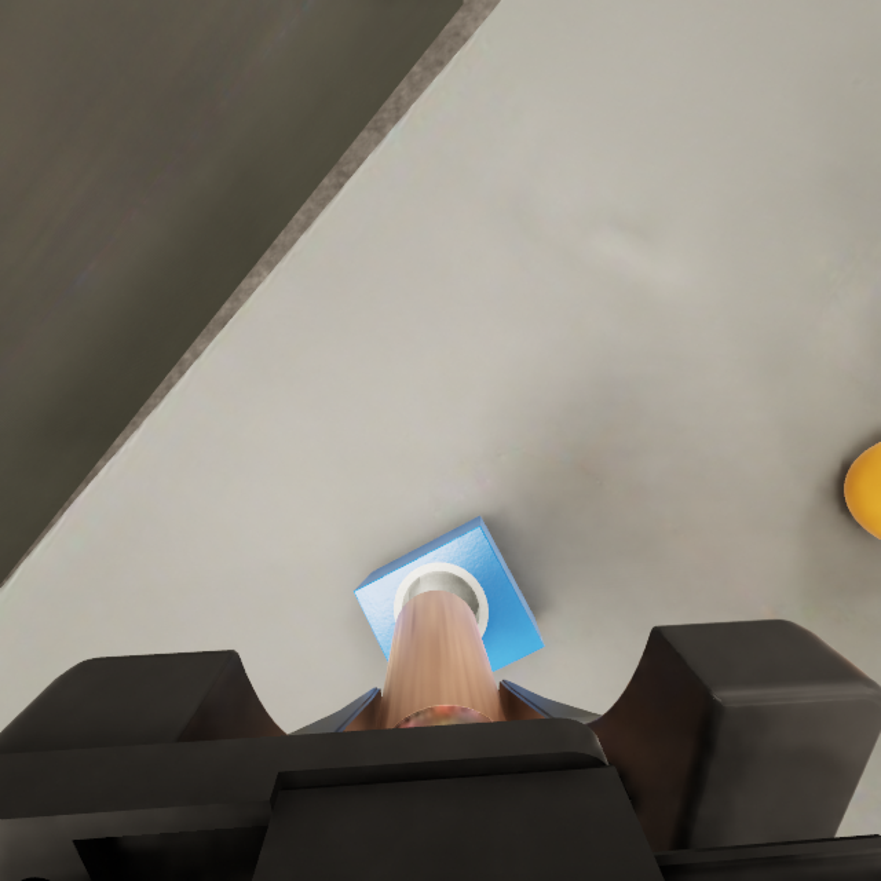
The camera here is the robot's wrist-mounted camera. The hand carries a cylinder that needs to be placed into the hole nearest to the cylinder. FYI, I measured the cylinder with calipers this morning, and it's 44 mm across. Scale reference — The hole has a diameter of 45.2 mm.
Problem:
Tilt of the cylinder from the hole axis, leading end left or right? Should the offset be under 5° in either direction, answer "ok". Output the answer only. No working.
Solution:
Left
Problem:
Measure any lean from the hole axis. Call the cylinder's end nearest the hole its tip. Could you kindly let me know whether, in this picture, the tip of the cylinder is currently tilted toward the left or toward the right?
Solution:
The tip is tilted toward the left.
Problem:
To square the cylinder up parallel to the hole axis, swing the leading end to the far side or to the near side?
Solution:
Near side
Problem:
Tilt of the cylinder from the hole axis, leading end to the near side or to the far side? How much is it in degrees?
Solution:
2° to the far side
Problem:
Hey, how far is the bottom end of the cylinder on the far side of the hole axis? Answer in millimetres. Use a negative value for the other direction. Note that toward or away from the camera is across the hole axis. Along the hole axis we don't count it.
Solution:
4
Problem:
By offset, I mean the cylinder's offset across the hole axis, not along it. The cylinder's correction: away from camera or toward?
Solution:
Toward the camera.
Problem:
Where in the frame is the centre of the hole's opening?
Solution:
[440, 610]
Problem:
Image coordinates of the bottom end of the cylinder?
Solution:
[435, 632]
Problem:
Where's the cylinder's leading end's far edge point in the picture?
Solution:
[425, 673]
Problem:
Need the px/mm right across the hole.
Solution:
1.7
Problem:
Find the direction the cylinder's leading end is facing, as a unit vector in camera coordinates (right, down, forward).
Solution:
[-0.04, 0.05, 1.00]
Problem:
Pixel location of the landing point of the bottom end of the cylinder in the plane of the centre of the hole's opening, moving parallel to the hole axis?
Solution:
[439, 617]
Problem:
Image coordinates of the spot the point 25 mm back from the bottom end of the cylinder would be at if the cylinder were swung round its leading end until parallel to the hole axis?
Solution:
[429, 656]
